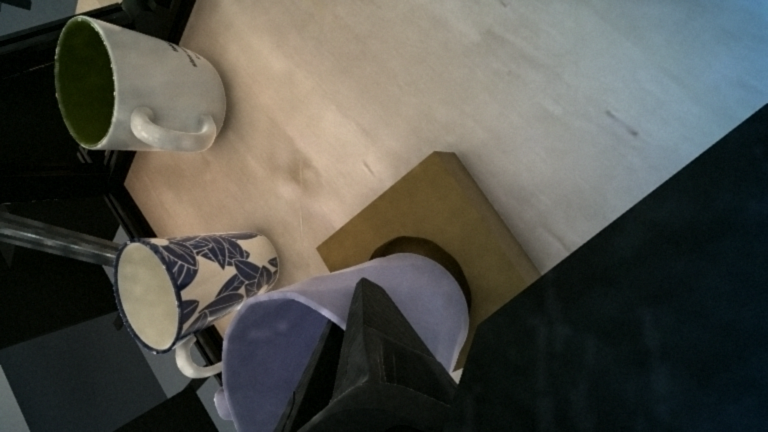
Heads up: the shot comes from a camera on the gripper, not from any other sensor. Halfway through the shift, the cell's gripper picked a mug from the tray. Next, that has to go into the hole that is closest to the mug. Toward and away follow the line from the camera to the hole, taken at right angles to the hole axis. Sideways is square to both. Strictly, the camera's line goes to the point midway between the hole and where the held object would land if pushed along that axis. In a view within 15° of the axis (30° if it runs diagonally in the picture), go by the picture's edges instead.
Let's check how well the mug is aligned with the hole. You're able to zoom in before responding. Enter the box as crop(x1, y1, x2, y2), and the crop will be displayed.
crop(330, 180, 550, 400)
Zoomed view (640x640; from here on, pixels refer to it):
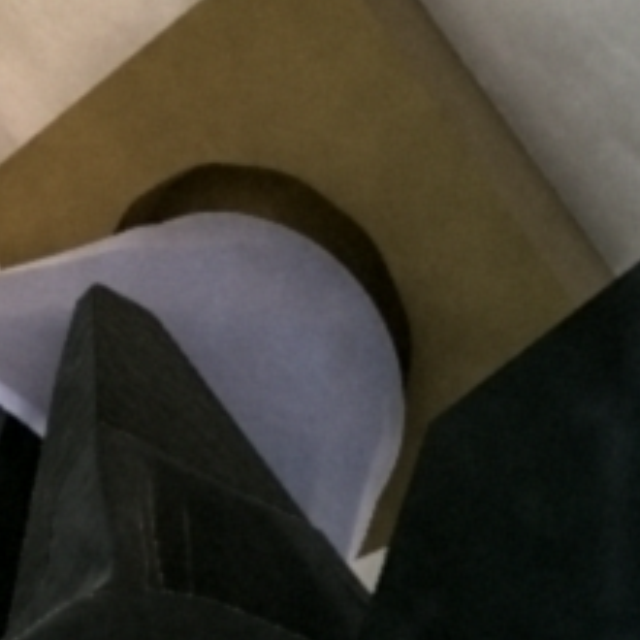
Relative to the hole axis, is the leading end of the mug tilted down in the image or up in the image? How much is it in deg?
Down, 1°
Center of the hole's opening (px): [241, 329]
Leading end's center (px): [243, 372]
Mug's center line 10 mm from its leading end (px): [222, 389]
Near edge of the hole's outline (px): [358, 223]
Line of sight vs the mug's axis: 33°
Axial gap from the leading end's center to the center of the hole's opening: 5.2 mm
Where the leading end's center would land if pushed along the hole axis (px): [252, 363]
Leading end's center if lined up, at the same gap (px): [232, 337]
